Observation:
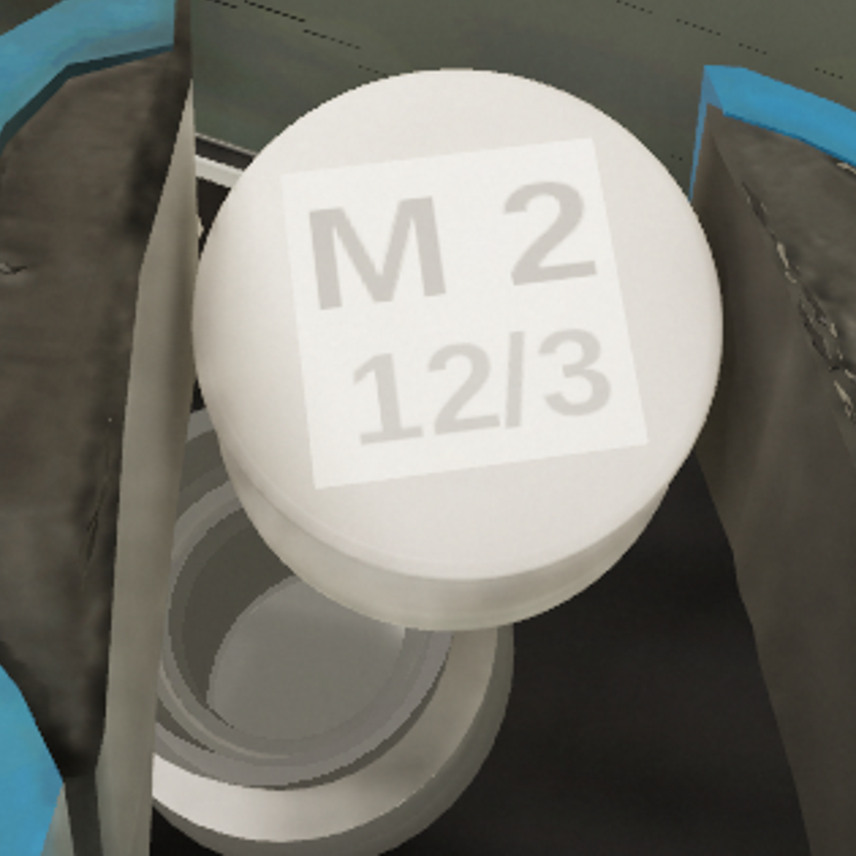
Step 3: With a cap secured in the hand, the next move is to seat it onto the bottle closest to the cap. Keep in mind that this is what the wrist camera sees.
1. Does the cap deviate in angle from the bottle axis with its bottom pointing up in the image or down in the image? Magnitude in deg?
Up, 0.6 deg
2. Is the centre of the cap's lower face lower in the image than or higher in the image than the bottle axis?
Higher
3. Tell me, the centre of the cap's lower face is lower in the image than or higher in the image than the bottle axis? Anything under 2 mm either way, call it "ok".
Higher
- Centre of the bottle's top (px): (267, 581)
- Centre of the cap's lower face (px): (450, 393)
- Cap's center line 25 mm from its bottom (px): (458, 313)
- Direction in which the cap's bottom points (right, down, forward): [-0.04, 0.35, 0.94]
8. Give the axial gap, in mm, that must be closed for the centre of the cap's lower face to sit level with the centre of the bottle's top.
Unclear when looking along the axis: about 0 to 16 mm. A look from the side would help.
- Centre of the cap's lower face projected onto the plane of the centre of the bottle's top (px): (448, 417)
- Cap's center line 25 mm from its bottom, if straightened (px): (457, 310)
